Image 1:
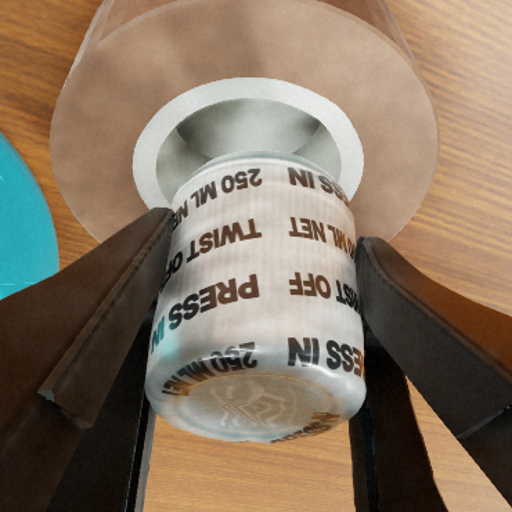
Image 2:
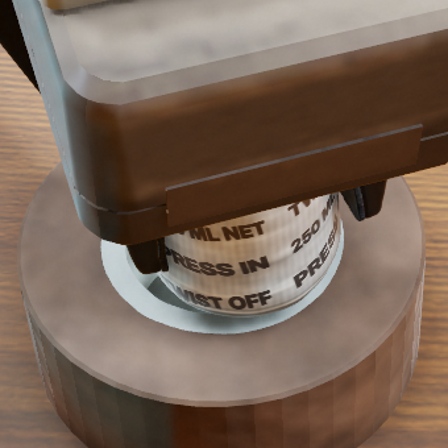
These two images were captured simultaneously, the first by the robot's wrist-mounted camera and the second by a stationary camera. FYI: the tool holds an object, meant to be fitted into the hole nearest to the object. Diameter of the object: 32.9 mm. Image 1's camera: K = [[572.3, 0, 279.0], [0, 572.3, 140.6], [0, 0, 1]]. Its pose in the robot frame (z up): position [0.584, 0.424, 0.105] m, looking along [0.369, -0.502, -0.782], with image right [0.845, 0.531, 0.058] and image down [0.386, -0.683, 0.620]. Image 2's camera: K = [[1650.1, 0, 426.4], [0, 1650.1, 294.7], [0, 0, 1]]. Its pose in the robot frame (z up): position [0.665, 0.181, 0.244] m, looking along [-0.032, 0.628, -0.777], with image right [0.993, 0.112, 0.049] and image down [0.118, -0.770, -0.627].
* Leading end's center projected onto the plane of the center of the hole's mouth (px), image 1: (261,194)
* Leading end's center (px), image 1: (261,205)
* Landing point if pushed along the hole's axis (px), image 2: (245,256)
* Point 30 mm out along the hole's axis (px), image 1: (252,313)
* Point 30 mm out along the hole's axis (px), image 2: (214,115)
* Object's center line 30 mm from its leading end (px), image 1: (257,363)
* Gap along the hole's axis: 3.1 mm
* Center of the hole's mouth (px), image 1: (249,173)
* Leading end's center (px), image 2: (245,244)
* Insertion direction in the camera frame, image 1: [-0.06, -0.62, 0.78]
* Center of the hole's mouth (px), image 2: (223,238)
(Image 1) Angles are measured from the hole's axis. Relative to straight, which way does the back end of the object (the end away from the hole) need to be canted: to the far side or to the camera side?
Camera side
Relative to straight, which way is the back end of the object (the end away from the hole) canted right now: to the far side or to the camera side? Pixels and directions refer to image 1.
Far side
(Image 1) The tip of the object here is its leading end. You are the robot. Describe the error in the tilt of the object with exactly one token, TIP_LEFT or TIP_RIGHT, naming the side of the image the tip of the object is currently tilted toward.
TIP_RIGHT
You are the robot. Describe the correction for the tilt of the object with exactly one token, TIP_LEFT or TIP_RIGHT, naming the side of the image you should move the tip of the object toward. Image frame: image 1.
TIP_LEFT
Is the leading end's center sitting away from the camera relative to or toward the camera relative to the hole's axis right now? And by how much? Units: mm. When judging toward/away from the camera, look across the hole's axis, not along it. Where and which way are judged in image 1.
Away, 5.3 mm
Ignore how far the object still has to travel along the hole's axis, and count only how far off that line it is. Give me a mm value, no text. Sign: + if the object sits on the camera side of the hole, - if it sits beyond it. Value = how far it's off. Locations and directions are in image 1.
-5.3
